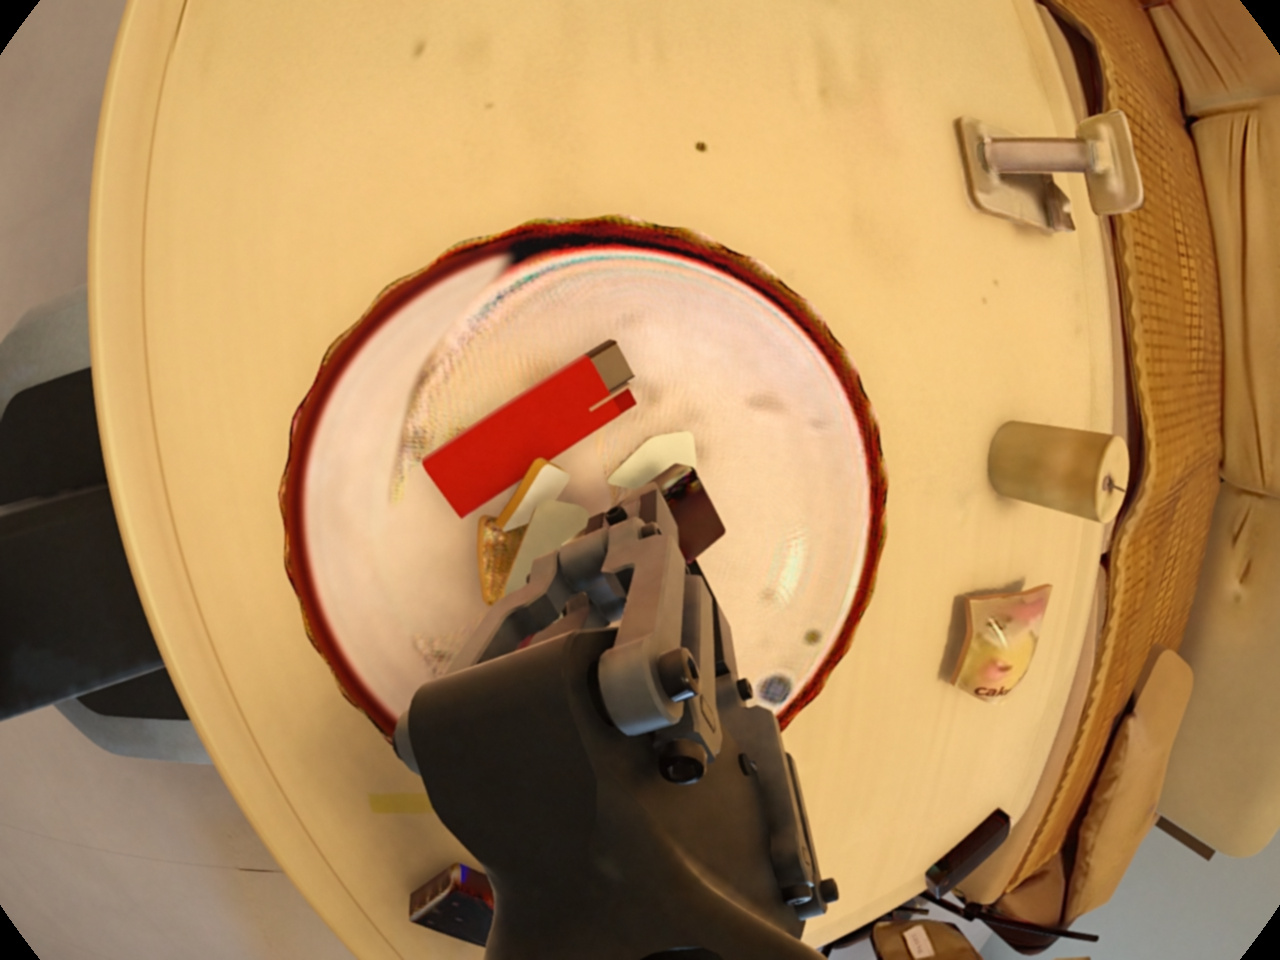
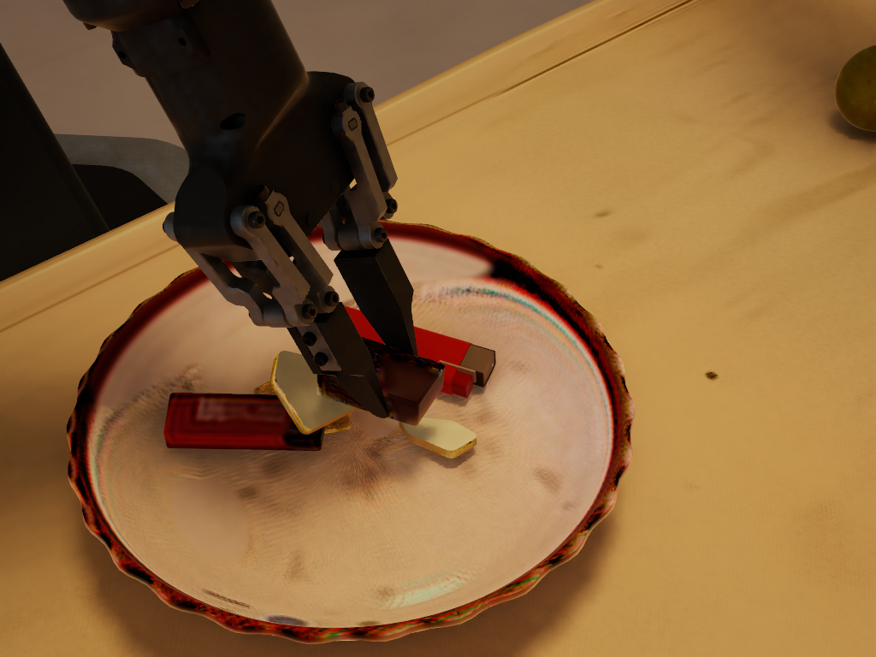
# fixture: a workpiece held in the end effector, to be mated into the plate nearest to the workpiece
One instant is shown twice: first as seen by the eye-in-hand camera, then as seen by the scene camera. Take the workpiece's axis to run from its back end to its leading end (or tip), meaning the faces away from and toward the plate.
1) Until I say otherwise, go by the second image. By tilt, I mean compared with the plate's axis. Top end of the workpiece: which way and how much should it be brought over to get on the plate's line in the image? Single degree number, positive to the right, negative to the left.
-4°
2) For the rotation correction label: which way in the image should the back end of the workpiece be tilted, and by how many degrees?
Left, 4°
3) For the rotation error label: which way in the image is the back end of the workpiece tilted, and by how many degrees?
Right, 4°
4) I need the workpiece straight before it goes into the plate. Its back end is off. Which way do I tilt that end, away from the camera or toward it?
Away from the camera.
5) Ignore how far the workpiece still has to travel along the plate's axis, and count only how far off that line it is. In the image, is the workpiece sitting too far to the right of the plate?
Yes
